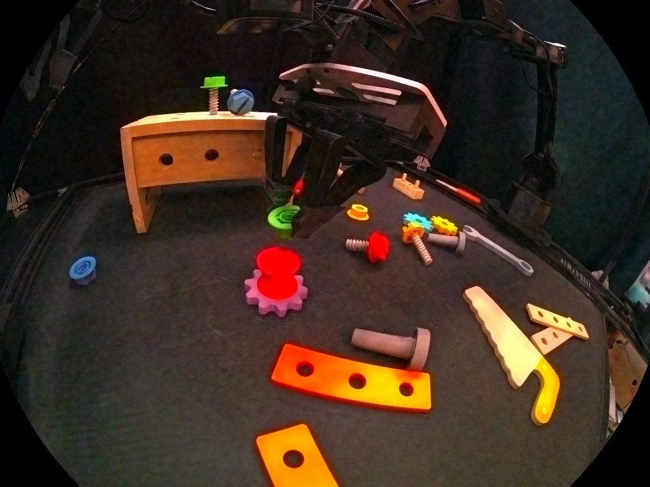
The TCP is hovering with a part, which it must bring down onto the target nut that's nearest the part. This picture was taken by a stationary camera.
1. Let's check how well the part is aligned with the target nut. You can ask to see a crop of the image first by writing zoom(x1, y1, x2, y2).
zoom(240, 180, 340, 280)
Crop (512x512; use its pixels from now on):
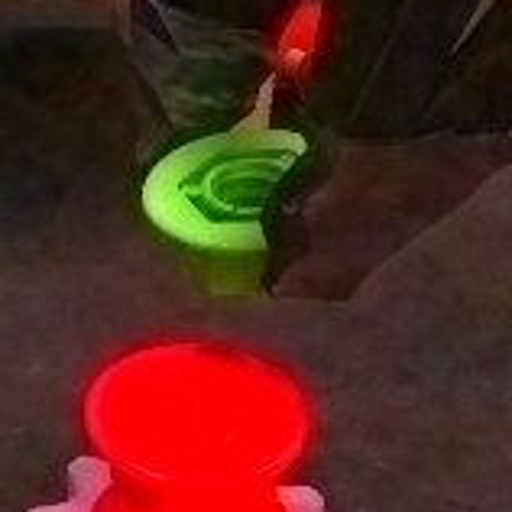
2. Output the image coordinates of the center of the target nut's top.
[197, 408]
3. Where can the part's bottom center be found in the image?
[255, 249]
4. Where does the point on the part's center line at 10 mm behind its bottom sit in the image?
[253, 197]
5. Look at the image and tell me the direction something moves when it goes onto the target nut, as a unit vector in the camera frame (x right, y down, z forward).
[-0.17, 0.82, 0.54]
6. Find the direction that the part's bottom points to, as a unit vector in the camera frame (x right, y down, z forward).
[-0.05, 0.78, 0.63]
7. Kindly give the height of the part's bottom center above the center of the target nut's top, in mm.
16.8 mm
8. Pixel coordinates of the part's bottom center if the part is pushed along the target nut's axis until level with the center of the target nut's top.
[246, 335]
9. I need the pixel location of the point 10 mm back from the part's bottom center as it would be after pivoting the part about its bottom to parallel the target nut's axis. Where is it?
[262, 194]
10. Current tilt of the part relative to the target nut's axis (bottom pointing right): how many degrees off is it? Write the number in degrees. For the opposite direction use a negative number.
8
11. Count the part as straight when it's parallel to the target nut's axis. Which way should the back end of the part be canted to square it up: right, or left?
It should be canted right.
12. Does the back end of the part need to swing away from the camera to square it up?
Yes
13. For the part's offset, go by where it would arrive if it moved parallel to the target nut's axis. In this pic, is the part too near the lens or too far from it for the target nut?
Too far
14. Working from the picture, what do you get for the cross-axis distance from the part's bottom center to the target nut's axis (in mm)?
21.8 mm
